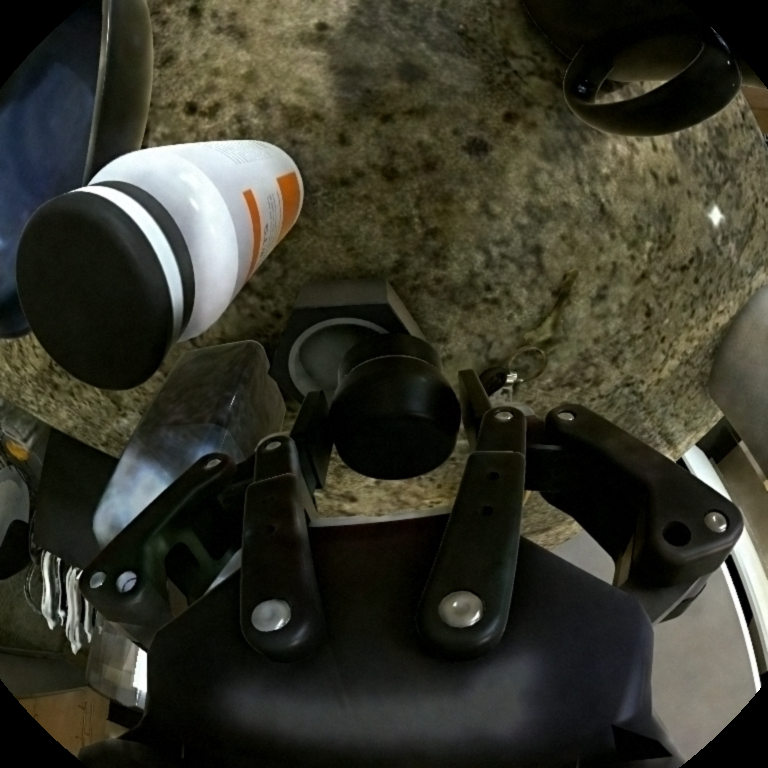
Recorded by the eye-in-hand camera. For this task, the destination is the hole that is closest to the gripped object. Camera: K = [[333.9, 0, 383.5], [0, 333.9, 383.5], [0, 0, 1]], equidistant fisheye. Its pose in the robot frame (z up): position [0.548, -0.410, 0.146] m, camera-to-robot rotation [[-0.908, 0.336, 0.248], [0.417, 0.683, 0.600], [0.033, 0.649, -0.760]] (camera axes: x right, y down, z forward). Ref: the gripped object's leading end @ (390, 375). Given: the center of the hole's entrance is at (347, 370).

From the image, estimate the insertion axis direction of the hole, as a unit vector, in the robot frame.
[0.00, 0.00, -1.00]

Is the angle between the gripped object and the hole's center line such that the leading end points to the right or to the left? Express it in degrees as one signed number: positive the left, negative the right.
1

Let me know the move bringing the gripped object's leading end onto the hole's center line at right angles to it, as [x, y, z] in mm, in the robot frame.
[17.4, -9.4, 0.0]

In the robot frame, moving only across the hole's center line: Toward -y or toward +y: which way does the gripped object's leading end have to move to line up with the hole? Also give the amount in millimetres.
-y, 9.4 mm

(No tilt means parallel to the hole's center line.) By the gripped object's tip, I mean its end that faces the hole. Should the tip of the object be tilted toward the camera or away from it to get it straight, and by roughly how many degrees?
Away from the camera, 4°

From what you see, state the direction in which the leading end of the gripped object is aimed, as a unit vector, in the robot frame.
[-0.01, -0.06, -1.00]

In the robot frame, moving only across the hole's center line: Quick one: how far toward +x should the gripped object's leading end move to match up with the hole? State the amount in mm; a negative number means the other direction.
17.4

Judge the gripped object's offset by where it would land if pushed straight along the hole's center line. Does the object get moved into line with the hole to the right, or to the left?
left

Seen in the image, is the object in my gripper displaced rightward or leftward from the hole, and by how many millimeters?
Rightward, 19.8 mm
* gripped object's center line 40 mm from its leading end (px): (397, 448)
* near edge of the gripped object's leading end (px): (393, 332)
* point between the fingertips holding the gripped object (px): (392, 398)
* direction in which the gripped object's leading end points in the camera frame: [-0.05, -0.69, 0.72]
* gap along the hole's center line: 2.8 mm
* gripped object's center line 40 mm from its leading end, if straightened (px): (395, 444)
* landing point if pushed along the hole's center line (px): (390, 371)
